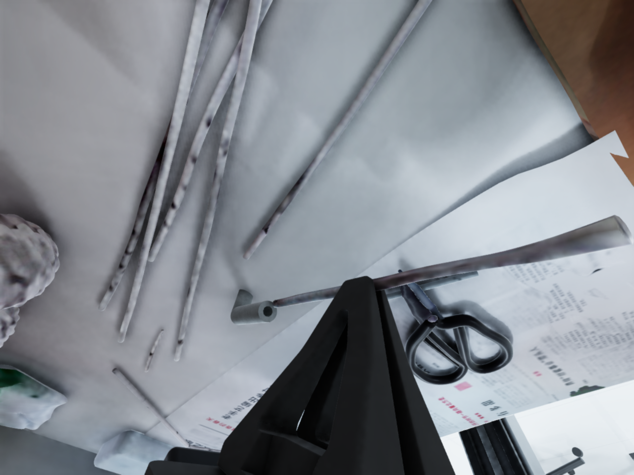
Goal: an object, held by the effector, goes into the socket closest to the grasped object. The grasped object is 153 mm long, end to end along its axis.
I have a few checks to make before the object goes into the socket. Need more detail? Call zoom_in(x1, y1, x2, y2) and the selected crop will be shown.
zoom_in(230, 250, 330, 350)
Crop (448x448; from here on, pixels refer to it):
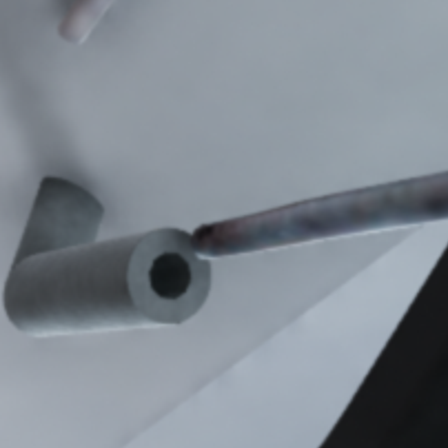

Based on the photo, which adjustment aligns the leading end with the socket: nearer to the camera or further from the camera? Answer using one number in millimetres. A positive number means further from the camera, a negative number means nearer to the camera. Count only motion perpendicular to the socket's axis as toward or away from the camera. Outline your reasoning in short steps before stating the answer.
Leading end at [205, 242], socket at [170, 275]
Gap along the axis ≈ 1.6 mm
Pushed straight in, it lands at [199, 243]
Its miss has a component of 32.9 px further from the camera
Scale that way ≈ 6.52 px/mm
Offset = 32.9 / 6.52 = 5.0 mm
=> -5.0

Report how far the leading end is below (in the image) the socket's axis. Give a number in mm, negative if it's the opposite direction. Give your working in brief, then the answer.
Leading end at [205, 242], socket at [170, 275]
Gap along the axis ≈ 1.6 mm
Pushed straight in, it lands at [199, 243]
Its miss has a component of 27.4 px toward the top of the picture
Scale that way ≈ 7.45 px/mm
Offset = 27.4 / 7.45 = 3.7 mm
=> -3.7

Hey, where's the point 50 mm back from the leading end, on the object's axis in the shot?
[427, 195]

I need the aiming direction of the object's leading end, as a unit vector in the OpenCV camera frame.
[-0.59, 0.28, 0.76]

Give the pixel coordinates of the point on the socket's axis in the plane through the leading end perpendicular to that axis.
[175, 274]
